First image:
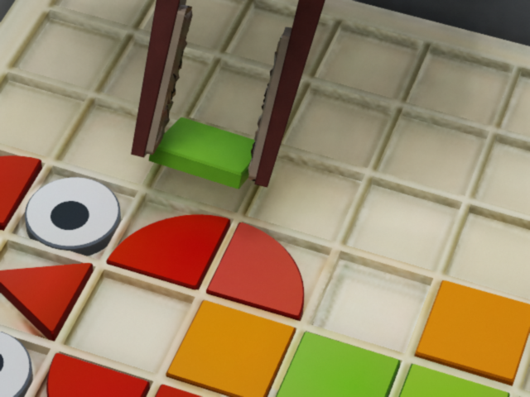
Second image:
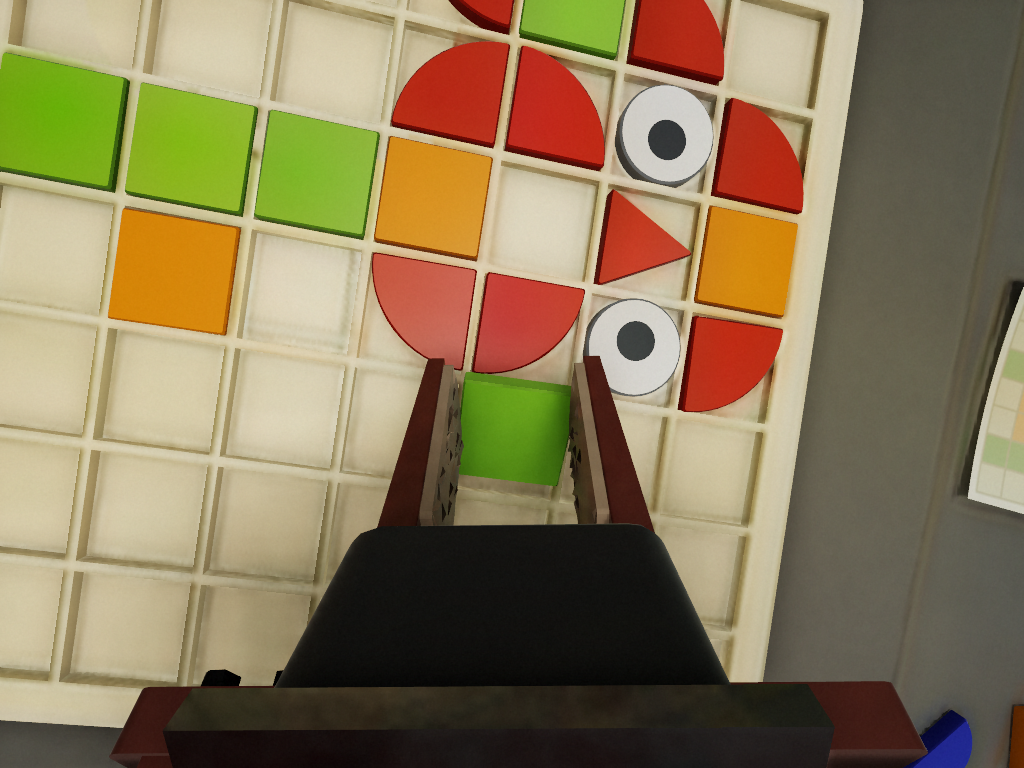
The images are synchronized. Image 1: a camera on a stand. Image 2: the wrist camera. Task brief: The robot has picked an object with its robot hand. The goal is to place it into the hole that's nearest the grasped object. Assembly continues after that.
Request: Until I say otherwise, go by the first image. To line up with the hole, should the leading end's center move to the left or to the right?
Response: right
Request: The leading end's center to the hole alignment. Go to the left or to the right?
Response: right
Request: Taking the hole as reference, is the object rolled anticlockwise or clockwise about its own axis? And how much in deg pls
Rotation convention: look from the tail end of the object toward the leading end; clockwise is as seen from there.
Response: 2° anticlockwise
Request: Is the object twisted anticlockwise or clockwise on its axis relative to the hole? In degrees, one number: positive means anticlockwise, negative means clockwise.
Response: 2
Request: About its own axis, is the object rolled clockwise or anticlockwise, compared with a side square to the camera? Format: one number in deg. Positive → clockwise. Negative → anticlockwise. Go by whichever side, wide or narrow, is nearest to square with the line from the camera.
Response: 12
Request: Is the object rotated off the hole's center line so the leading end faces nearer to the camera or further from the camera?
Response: nearer
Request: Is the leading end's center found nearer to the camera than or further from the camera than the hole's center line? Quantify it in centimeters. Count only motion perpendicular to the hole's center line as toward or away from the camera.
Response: 0.54 cm nearer
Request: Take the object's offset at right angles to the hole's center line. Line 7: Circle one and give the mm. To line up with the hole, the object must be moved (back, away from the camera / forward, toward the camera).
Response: Back, away from the camera, 5.4 mm
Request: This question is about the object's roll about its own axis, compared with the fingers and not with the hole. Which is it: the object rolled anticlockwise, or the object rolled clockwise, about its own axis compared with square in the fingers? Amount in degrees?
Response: 10° clockwise
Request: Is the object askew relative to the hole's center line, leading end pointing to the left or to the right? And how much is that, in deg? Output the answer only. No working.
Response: 12° left
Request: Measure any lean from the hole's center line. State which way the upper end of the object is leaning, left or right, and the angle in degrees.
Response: Right, 12 degrees
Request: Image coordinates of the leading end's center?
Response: (207, 159)
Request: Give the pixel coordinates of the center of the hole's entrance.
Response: (210, 166)
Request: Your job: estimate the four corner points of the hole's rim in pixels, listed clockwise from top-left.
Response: (185, 122), (271, 146), (237, 213), (148, 187)
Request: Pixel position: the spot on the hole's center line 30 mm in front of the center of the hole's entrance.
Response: (210, 90)
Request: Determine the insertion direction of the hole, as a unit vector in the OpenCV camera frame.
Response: [-0.02, 0.67, 0.75]
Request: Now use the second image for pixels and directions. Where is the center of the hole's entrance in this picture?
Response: (509, 444)
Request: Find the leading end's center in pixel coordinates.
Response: (513, 426)
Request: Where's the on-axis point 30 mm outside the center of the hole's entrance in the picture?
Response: (527, 465)
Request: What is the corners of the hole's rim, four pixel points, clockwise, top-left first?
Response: (467, 385), (567, 400), (550, 501), (451, 488)
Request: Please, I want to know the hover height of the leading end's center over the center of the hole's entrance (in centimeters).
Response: 0.89
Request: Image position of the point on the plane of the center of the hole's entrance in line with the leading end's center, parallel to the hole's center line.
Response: (508, 423)
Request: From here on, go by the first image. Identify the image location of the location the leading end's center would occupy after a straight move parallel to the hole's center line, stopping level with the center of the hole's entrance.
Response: (207, 181)
